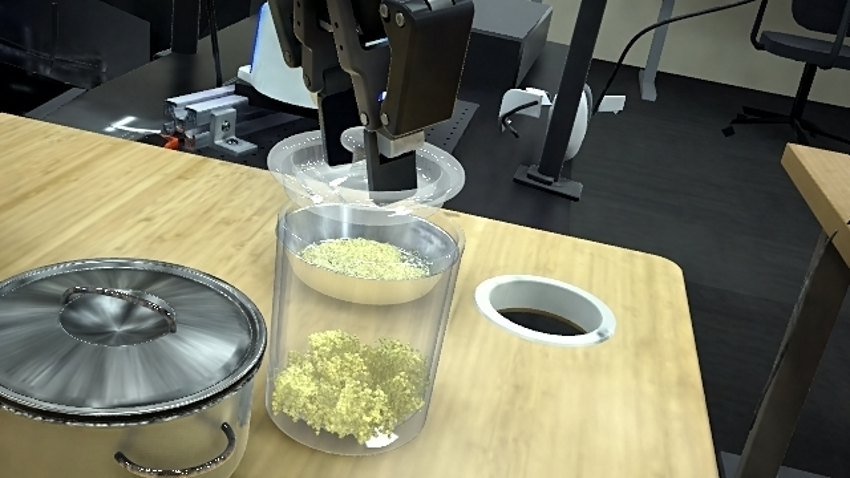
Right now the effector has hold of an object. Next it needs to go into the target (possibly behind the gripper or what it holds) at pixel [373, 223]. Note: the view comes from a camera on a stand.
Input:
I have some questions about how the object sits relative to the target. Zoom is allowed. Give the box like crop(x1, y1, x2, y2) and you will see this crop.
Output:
crop(230, 30, 560, 360)
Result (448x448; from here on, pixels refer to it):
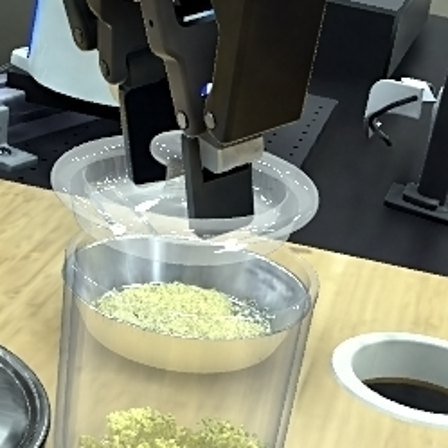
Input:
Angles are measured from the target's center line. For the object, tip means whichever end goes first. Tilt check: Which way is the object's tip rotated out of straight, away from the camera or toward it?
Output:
The tip is rotated 3° away from the camera.
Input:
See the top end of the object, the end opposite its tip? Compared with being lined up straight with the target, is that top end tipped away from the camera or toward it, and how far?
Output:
Toward the camera, 3 degrees.
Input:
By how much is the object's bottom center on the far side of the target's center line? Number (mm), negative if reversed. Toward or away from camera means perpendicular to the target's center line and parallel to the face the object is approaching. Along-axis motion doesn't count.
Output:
14
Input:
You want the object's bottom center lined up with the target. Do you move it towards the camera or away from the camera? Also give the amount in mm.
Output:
towards, 14 mm
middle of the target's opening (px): [194, 262]
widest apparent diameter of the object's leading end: 217 px
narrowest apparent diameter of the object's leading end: 85 px
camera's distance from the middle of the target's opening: 41.4 cm
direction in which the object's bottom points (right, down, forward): [-0.11, 0.89, 0.43]
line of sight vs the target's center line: 68°
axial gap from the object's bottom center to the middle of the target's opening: 9 mm
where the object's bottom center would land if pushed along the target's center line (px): [179, 244]
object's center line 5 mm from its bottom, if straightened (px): [184, 207]
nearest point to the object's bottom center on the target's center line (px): [197, 237]
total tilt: 3°
